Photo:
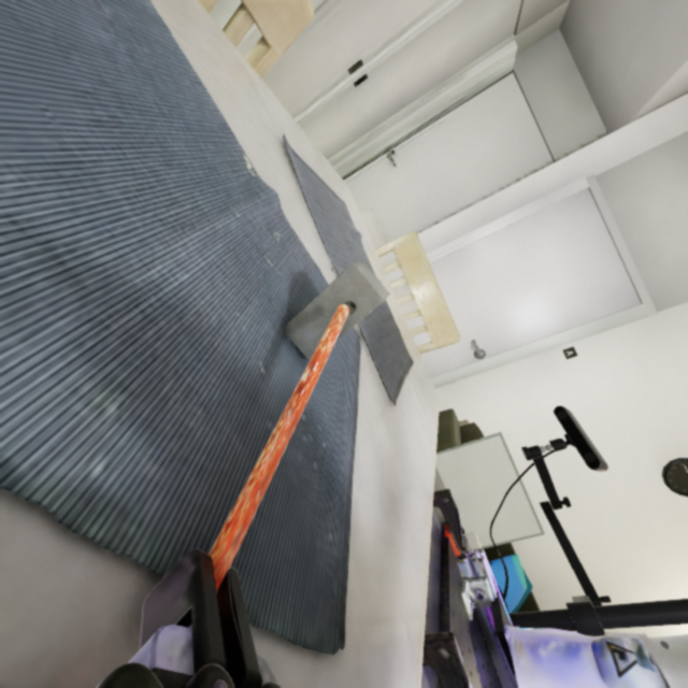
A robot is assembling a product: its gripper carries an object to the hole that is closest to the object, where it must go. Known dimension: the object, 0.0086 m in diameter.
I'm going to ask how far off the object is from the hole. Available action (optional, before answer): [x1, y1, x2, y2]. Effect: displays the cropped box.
[290, 250, 400, 360]
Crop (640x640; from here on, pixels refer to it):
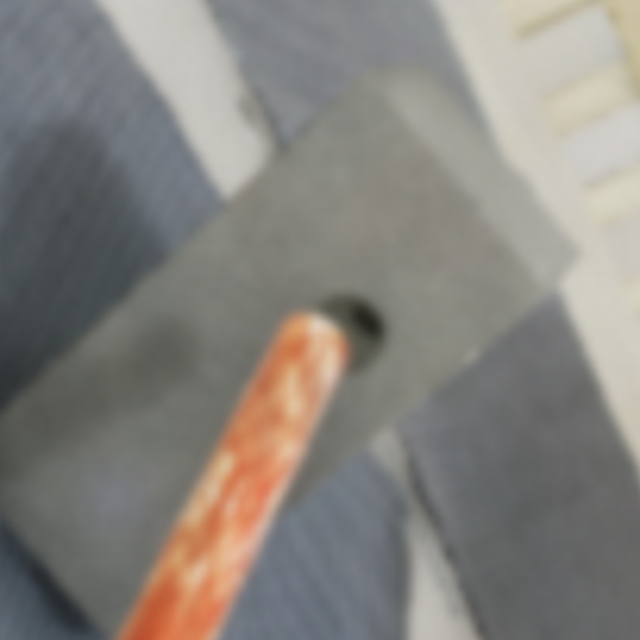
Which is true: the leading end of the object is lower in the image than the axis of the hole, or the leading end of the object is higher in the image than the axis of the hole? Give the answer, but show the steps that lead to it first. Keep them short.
Leading end at [314, 343], hole at [345, 334]
Gap along the axis ≈ 22.6 mm
Pushed straight in, it lands at [355, 312]
Its miss has a component of 22.3 px up in the image
Scale that way ≈ 7.61 px/mm
Offset = 22.3 / 7.61 = 2.9 mm
Answer: Higher
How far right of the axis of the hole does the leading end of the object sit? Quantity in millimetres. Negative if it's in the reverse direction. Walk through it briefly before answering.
Leading end at [314, 343], hole at [345, 334]
Gap along the axis ≈ 22.6 mm
Pushed straight in, it lands at [355, 312]
Its miss has a component of 9.9 px right
Scale that way ≈ 7.49 px/mm
Offset = 9.9 / 7.49 = 1.3 mm
Answer: 1.3
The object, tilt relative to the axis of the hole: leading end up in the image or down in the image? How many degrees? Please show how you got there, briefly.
Leading end at [314, 343]
30 mm back along its center line: [234, 504]
If it were straight, that would be at [244, 394]
The difference has a component of 117.5 px down in the image
At about 9.3 px/mm, that's 117.5 / 9.3 = 12.6 mm
Its back end leans asin(12.6 / 30) = 25° that way, so its leading end points up in the image
Answer: Up, 25°
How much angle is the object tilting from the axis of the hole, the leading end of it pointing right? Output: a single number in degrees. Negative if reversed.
4
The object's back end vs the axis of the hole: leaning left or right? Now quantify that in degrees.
Left, 4°
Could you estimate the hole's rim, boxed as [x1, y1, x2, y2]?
[306, 294, 384, 374]
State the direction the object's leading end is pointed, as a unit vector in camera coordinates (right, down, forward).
[0.28, -0.65, 0.70]
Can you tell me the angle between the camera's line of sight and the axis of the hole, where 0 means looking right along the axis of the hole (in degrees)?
16°
